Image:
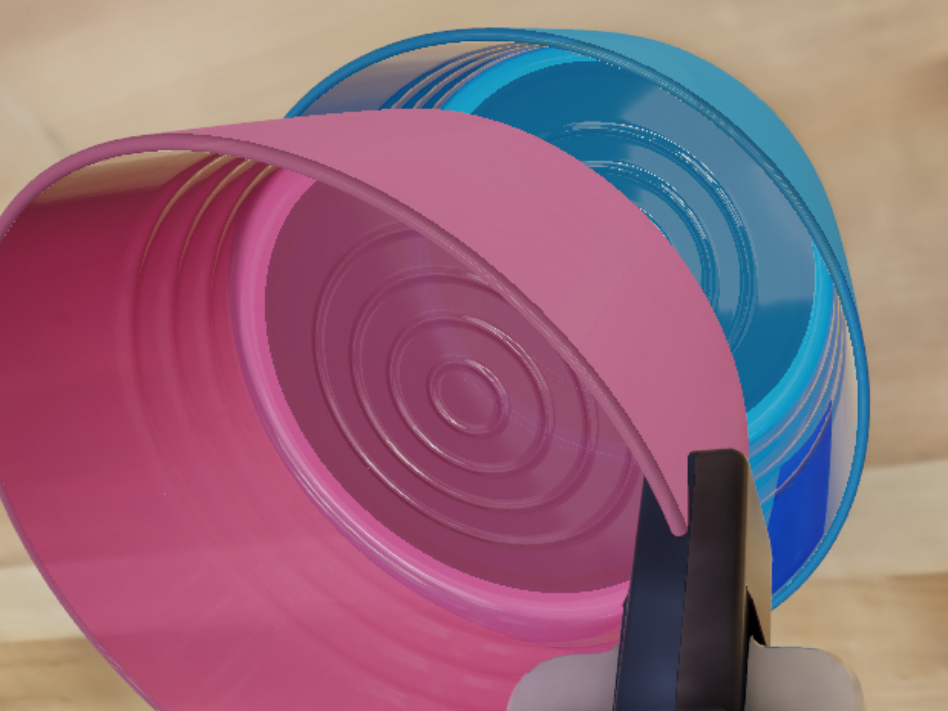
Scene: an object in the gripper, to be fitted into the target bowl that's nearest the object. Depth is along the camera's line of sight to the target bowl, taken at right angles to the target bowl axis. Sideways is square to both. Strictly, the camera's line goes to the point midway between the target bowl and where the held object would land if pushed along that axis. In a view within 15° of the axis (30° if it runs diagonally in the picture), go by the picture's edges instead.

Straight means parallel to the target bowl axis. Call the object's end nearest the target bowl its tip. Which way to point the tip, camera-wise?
Away from the camera.
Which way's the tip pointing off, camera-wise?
Toward the camera.
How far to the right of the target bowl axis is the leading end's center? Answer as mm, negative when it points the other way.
-5.4
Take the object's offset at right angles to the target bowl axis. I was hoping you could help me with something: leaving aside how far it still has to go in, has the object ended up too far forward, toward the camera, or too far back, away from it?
forward
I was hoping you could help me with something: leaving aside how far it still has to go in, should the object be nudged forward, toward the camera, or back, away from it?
back
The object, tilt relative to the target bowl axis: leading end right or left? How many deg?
2° right
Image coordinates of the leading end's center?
[478, 385]
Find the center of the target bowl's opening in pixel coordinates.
[526, 378]
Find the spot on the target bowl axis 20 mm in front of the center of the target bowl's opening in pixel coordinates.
[480, 434]
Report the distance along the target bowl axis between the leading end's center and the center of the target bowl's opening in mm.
12.3 mm
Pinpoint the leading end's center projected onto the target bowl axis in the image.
[498, 412]
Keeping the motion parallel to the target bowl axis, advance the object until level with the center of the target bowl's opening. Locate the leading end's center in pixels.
[507, 352]
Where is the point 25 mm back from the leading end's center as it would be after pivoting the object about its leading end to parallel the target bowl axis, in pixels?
[411, 462]
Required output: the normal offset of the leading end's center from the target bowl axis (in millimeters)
5.6
